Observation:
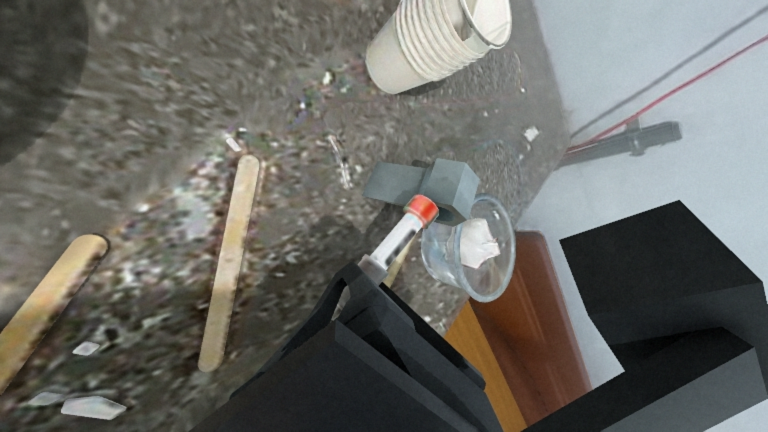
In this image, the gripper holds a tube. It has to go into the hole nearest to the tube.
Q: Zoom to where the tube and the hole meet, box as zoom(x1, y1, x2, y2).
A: zoom(300, 140, 490, 330)
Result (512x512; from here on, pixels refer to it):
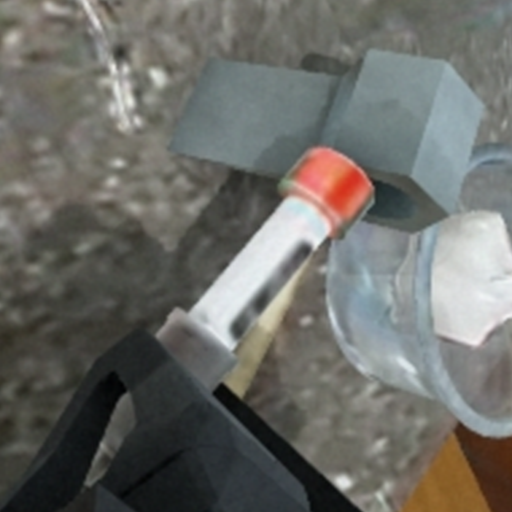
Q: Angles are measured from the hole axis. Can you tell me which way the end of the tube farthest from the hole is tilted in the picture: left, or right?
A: Left
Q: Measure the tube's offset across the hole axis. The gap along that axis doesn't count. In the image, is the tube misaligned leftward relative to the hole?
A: Yes
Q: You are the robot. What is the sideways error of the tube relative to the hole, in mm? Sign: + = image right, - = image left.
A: -9 mm
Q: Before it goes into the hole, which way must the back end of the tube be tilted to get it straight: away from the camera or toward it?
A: The back end must be tilted 3° toward the camera.
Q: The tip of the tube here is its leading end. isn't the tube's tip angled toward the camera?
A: yes
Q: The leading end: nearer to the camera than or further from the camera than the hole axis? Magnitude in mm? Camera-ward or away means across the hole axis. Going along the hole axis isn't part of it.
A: nearer, 19 mm
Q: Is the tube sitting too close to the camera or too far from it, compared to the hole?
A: Too close
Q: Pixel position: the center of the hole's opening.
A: (374, 198)
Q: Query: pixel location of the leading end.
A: (343, 172)
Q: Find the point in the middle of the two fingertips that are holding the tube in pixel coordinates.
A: (161, 374)
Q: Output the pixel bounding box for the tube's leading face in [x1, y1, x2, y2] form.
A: [310, 142, 378, 200]
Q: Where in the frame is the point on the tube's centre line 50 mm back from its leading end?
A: (208, 334)
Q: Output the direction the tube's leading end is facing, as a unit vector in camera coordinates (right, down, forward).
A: [0.64, -0.73, 0.23]
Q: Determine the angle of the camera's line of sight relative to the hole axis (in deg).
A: 66°
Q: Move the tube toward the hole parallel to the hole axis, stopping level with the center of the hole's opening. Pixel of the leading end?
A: (349, 157)
